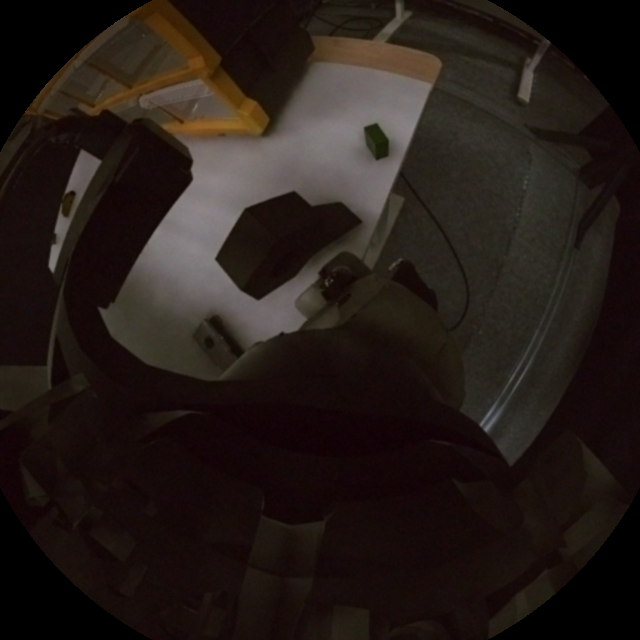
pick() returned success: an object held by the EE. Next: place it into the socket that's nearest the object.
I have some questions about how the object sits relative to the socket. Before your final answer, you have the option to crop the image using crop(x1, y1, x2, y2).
crop(250, 210, 350, 310)
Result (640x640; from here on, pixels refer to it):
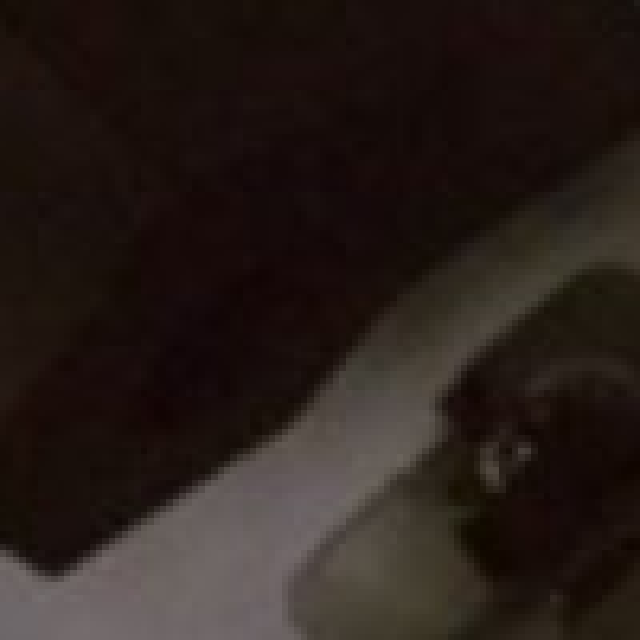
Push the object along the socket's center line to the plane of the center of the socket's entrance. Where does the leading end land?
[231, 359]
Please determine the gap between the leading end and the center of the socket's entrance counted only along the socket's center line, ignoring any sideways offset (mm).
21 mm
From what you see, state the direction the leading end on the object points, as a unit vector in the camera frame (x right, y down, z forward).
[-0.68, -0.72, -0.14]
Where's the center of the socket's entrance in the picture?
[243, 336]
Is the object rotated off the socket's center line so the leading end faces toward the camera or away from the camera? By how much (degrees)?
Toward, 13°
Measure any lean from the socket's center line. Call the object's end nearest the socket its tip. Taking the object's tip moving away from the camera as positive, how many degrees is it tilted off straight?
-13°
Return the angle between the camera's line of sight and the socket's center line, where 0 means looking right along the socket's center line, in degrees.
71°
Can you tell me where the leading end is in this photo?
[367, 504]
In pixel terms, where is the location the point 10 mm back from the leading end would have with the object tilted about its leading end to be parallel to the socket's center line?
[434, 576]
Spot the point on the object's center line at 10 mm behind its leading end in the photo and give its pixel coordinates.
[435, 576]
